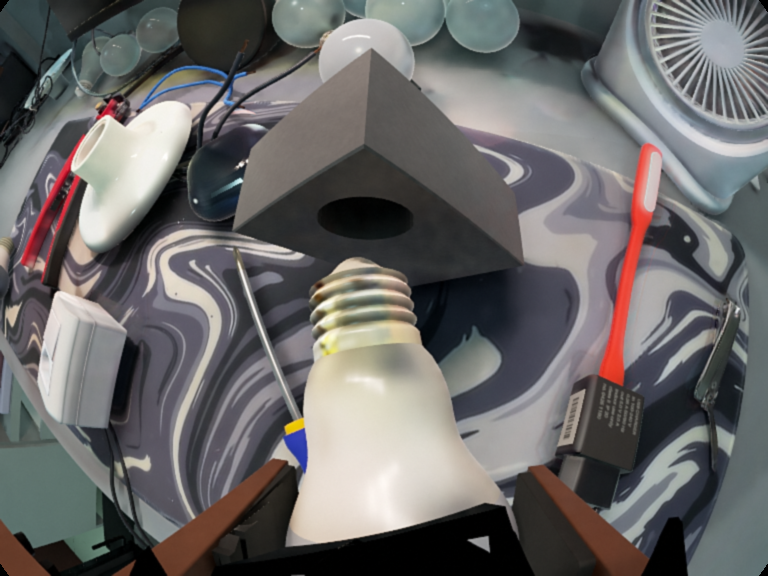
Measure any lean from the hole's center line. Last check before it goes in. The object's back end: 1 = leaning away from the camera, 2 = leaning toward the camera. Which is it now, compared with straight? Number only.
2

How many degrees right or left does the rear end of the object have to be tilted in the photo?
10° left.

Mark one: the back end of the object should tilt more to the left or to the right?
left

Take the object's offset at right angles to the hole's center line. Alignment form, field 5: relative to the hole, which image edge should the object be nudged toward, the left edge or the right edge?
Right edge
